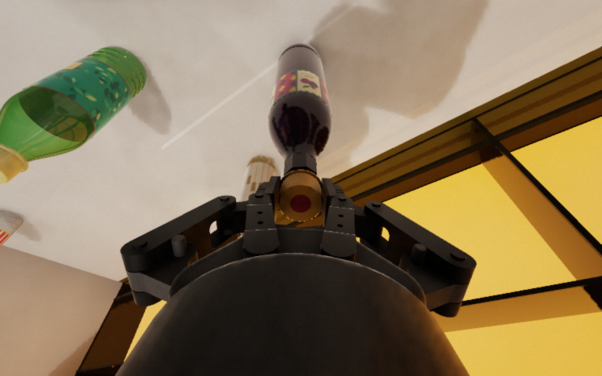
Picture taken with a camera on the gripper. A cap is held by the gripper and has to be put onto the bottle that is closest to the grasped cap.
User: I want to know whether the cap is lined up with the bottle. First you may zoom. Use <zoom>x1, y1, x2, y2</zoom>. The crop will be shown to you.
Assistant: <zoom>250, 140, 350, 240</zoom>
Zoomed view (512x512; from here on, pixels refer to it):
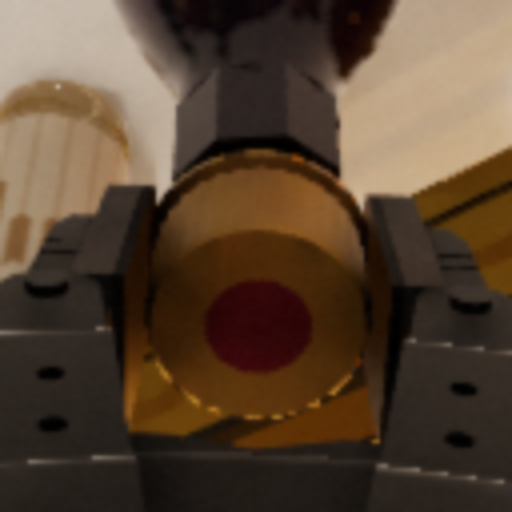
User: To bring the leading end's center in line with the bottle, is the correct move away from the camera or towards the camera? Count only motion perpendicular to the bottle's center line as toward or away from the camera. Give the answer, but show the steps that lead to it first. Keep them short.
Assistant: Leading end at (258, 256), bottle at (258, 200)
Gap along the axis ≈ 7.6 mm
Pushed straight on, it lands at (258, 219)
Its miss has a component of 18.9 px away from the camera
Scale that way ≈ 4.84 px/mm
Offset = 18.9 / 4.84 = 3.9 mm
=> towards
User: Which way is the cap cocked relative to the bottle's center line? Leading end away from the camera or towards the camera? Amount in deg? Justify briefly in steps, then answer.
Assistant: Leading end at (258, 256)
10 mm back along its center line: (258, 290)
If it were straight, that would be at (257, 309)
The difference has a component of 16.1 px towards the camera
At about 4.79 px/mm, that's 16.1 / 4.79 = 3.4 mm
Its back end leans asin(3.4 / 10) = 20° that way, so its leading end points away from the camera
=> 20 degrees away
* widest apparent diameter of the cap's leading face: 227 px
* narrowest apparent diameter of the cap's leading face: 203 px
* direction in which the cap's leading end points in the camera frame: [0.00, -0.45, 0.89]
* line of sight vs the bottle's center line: 44 degrees
